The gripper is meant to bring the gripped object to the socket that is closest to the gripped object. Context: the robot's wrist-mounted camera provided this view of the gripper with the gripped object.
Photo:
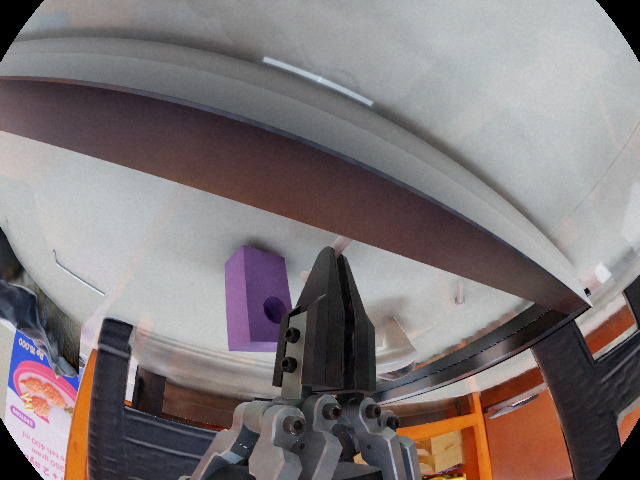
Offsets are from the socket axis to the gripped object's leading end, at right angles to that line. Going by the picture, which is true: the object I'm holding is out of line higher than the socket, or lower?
higher
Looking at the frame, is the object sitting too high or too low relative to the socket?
Too high
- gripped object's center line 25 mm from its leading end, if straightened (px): (348, 255)
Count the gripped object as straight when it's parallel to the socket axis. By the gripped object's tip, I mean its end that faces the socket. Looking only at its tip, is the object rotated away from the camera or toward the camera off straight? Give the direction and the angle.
Toward the camera, 17°
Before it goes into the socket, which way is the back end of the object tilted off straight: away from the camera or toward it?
The back end is tilted 17° away from the camera.
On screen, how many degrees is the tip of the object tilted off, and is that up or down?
15°, down
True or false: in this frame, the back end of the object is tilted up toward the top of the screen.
True
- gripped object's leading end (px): (307, 281)
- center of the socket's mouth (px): (275, 310)
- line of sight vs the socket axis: 42 degrees
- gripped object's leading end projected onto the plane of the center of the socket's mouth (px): (272, 303)
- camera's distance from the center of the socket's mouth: 13.7 cm
